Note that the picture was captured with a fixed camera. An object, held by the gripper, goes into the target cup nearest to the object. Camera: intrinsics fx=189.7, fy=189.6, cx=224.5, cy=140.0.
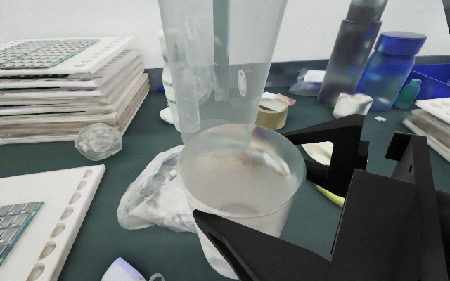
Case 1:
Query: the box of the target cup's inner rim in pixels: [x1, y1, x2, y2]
[179, 124, 303, 213]
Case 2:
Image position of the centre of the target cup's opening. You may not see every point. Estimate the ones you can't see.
(240, 158)
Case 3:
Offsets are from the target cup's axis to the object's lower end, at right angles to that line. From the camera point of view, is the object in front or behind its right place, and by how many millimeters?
Behind, 20.8 mm
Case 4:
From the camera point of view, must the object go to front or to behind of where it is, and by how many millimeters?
To front, 20.8 mm
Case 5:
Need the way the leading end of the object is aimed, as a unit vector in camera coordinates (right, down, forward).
[-0.07, 0.80, 0.59]
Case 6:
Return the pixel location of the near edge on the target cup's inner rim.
(245, 214)
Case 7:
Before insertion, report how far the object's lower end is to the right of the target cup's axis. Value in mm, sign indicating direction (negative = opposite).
-16.9
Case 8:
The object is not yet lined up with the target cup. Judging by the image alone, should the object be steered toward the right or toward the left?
Toward the right
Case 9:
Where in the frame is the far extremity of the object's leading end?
(217, 118)
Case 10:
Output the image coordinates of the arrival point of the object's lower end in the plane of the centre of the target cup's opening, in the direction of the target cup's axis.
(216, 140)
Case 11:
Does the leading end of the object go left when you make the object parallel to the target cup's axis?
no
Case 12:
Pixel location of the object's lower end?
(216, 136)
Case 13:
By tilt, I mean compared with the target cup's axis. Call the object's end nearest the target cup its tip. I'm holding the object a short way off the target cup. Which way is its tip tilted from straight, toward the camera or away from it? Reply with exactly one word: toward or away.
toward
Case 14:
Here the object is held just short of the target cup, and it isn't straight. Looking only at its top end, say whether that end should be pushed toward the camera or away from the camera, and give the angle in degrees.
Toward the camera, 2°
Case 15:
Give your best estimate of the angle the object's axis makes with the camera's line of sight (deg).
55 deg
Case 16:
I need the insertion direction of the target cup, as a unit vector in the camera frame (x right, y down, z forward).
[0.03, 0.78, 0.63]
